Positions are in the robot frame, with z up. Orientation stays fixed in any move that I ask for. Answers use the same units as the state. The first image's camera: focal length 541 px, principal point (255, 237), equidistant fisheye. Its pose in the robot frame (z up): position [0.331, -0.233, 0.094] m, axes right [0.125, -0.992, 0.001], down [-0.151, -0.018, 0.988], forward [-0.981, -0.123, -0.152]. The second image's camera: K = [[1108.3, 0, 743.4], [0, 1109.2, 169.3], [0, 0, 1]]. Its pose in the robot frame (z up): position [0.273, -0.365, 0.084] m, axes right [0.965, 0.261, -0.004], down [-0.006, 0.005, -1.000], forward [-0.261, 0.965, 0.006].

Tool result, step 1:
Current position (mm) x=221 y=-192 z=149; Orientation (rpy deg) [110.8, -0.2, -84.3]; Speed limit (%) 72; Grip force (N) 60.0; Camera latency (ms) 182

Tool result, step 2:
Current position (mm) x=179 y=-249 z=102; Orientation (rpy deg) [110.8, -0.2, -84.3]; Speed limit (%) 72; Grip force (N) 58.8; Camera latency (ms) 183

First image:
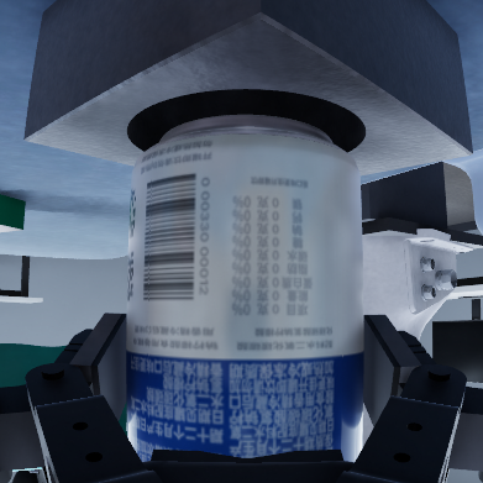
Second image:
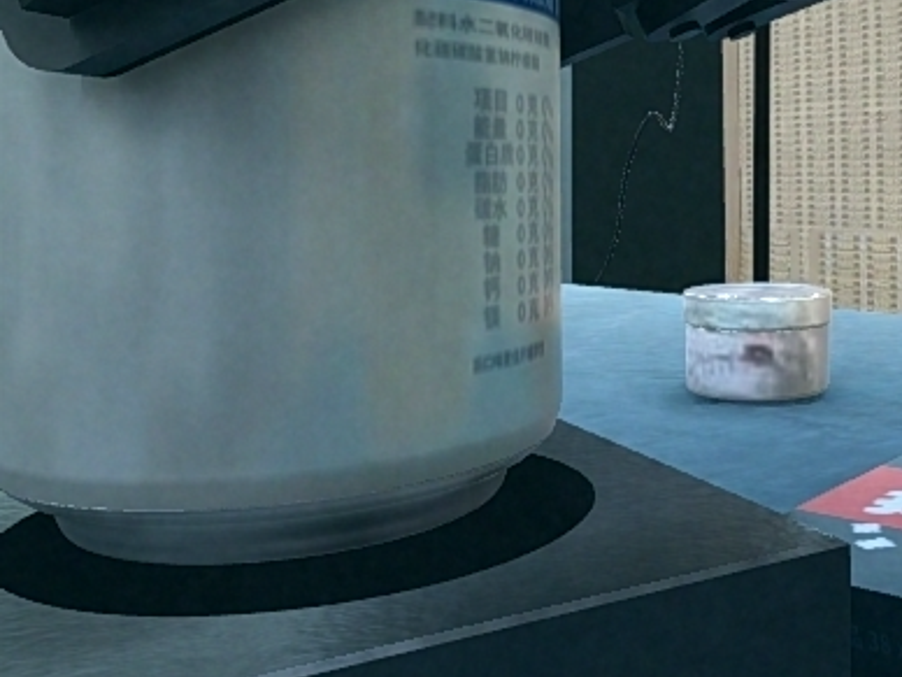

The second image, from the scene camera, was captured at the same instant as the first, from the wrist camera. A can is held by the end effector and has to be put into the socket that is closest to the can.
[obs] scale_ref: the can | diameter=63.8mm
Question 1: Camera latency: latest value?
183 ms
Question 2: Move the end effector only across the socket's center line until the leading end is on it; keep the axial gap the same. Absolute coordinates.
x=182 y=-249 z=102
